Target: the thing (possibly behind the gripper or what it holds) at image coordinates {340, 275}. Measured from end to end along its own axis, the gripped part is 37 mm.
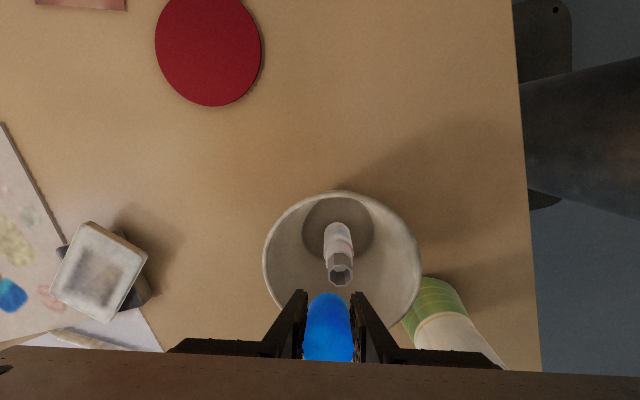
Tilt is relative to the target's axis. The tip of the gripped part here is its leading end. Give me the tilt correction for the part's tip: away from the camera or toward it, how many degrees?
Toward the camera, 11°

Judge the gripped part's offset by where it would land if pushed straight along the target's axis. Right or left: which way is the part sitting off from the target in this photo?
left

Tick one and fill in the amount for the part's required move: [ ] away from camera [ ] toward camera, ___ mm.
Toward camera, 3 mm

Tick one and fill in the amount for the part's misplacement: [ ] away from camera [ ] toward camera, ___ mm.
Away from camera, 3 mm
